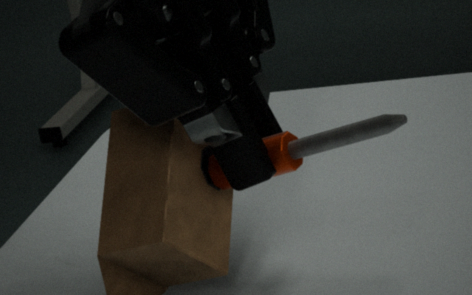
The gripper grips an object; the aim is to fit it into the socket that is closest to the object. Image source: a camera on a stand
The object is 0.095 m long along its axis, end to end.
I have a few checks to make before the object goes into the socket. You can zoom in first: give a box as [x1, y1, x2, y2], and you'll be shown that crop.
[200, 100, 350, 250]
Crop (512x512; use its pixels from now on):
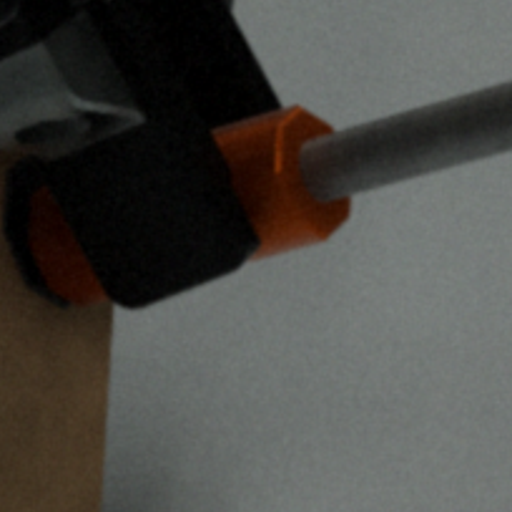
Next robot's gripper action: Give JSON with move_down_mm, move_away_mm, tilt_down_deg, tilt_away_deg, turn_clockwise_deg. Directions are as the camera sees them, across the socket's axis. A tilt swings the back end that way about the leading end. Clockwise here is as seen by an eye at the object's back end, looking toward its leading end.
{"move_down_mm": -2.2, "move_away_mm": 1.1, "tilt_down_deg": 2, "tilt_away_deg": 1, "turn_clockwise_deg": 0}
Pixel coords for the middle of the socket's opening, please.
(49, 228)
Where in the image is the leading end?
(63, 243)
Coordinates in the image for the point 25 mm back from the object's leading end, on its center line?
(220, 198)
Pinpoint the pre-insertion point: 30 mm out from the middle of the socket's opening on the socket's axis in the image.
(242, 181)
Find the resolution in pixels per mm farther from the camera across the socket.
4.4
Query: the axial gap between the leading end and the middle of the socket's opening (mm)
2.2
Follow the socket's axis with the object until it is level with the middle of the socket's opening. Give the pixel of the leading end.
(49, 246)
